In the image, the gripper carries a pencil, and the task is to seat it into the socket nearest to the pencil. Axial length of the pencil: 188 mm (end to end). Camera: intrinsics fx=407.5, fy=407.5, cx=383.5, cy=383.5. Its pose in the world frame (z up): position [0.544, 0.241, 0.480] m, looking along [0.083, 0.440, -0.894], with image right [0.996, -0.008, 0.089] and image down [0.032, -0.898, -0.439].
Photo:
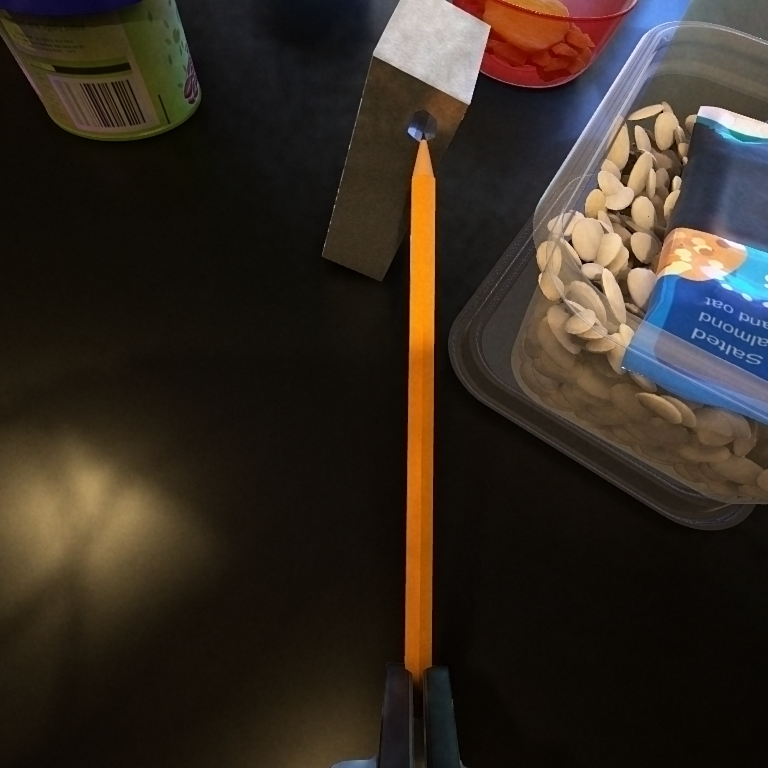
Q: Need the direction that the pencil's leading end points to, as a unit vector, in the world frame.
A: [0.00, 0.94, 0.35]
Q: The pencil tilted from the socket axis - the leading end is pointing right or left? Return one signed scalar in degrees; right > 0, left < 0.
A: -17
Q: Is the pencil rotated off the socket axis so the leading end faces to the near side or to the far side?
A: Near side
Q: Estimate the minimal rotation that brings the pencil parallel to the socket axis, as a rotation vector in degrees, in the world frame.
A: [-20, 5, -14]
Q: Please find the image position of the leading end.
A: (423, 132)
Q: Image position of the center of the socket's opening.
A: (422, 126)
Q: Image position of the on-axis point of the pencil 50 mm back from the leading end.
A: (421, 291)
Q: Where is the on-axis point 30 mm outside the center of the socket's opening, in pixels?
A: (400, 189)
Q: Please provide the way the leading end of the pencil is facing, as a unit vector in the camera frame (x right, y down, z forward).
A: [0.02, -0.99, 0.10]
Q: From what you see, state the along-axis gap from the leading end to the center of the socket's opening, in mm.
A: 2.8 mm
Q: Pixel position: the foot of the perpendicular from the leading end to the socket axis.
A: (420, 131)
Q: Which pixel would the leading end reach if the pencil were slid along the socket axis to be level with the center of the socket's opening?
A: (425, 127)
